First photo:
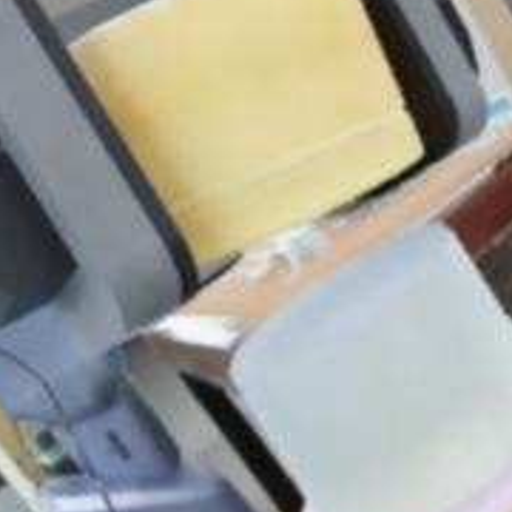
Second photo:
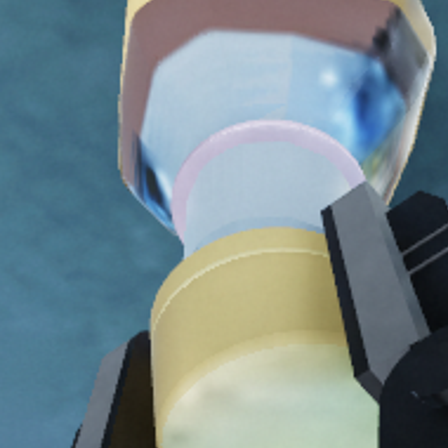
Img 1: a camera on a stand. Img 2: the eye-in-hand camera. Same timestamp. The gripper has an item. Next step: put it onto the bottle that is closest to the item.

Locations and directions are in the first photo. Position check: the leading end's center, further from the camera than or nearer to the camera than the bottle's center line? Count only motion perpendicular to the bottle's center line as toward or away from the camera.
further

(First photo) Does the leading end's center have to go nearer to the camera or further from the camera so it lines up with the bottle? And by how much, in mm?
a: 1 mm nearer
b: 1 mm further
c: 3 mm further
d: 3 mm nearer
d

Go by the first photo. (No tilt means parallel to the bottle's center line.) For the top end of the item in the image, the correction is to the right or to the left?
left

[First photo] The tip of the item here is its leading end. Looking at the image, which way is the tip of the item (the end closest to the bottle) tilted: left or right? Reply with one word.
left
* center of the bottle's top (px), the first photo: (340, 294)
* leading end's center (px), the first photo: (284, 213)
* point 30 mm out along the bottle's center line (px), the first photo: (171, 38)
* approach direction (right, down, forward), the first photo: [0.51, 0.83, 0.21]
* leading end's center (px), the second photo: (266, 320)
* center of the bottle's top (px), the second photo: (271, 287)
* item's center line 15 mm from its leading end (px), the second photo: (282, 402)
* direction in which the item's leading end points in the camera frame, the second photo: [-0.10, -0.59, 0.80]
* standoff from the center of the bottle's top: 10 mm
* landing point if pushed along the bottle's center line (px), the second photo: (267, 274)
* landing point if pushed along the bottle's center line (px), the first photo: (335, 290)

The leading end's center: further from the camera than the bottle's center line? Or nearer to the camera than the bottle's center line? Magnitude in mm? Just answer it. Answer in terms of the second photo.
3 mm nearer

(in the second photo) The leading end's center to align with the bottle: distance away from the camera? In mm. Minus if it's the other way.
3
